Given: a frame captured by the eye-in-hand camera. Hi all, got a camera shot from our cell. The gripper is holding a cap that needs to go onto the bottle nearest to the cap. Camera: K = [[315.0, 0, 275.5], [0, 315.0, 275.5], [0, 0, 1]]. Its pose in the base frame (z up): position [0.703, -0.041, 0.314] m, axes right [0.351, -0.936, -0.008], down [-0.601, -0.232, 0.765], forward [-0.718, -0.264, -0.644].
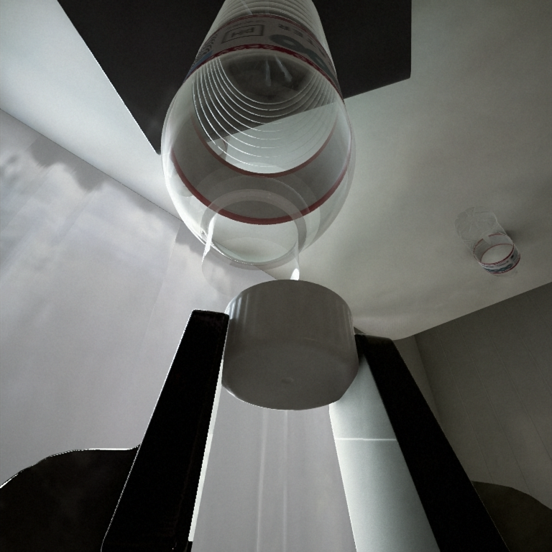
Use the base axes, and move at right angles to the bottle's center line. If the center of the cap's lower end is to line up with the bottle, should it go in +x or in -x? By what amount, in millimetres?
-x, 3 mm

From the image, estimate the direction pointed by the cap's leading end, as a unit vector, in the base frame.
[-0.10, -0.06, -0.99]

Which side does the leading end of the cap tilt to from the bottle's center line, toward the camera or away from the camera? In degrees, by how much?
away, 7°

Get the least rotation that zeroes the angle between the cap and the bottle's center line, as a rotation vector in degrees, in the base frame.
[4, -6, 0]

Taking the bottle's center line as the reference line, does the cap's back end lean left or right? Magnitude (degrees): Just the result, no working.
left, 1°

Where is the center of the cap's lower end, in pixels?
(287, 325)

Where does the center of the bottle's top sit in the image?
(253, 237)

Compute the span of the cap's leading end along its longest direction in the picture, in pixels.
129 px

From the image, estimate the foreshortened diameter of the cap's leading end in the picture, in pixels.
81 px

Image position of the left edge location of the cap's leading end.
(223, 322)

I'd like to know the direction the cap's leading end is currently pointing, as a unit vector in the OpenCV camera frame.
[0.03, -0.68, 0.73]

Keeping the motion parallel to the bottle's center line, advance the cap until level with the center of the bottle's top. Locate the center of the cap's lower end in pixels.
(286, 238)

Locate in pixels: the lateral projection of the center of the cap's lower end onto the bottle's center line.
(246, 324)

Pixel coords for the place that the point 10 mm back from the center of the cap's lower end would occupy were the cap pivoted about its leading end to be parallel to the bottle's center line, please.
(288, 370)
